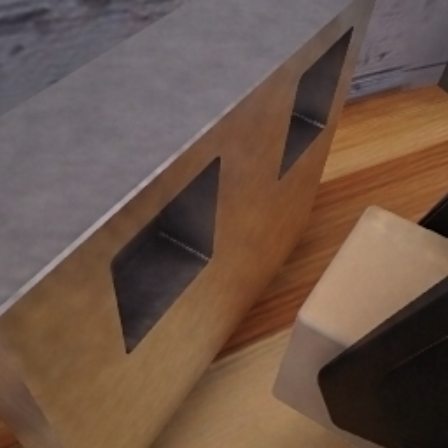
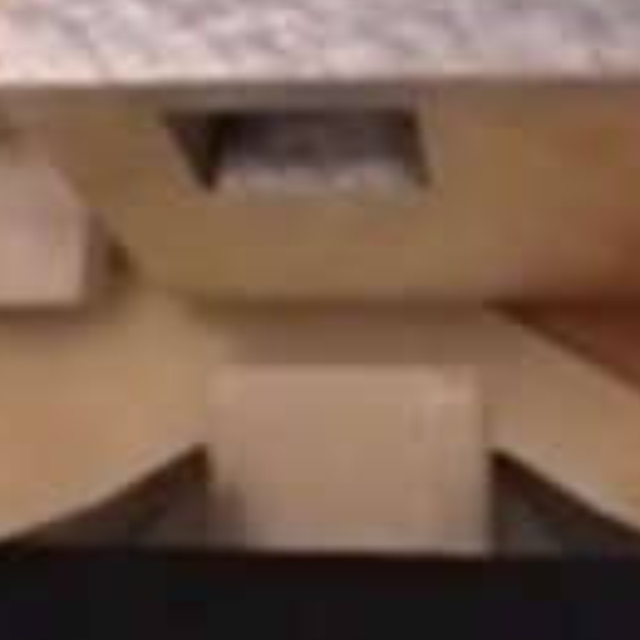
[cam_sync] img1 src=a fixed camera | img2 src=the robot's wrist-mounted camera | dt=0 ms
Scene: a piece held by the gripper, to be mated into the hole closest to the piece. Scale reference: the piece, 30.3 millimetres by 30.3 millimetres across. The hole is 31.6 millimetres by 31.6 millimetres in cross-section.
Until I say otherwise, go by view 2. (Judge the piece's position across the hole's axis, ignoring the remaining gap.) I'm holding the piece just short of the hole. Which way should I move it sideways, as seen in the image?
Left.
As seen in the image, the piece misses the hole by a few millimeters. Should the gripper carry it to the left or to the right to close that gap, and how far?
To the left, 8.0 mm
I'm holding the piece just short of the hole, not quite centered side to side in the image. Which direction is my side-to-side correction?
Leftward.
